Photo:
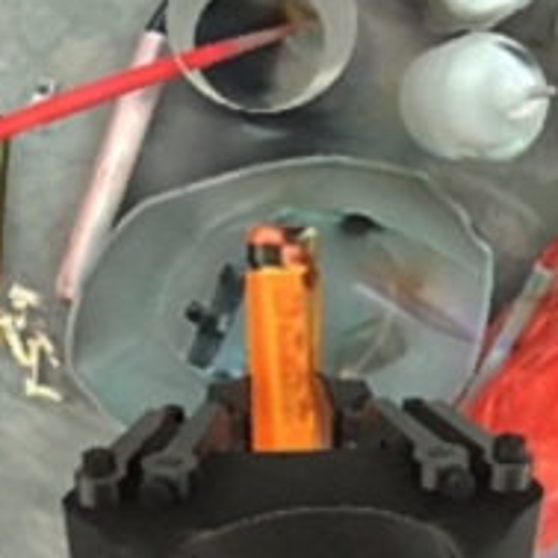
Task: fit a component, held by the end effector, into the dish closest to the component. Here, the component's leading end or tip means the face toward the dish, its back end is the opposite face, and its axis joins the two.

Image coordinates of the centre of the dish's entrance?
(281, 327)
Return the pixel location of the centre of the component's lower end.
(282, 340)
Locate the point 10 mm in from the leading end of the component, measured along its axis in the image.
(283, 349)
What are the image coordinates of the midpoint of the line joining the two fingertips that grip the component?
(282, 380)
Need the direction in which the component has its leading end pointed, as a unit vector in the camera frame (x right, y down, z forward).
[0.03, -0.15, 0.99]
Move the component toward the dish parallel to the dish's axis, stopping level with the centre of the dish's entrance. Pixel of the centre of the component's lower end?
(280, 324)
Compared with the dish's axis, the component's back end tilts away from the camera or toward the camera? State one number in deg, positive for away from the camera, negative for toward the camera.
0.1
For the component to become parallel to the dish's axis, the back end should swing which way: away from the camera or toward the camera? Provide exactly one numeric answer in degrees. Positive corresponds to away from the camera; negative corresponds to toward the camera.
-0.1
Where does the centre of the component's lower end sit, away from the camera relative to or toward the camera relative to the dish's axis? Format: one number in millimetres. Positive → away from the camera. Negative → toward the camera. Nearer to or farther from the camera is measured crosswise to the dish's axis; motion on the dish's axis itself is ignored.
-1.4
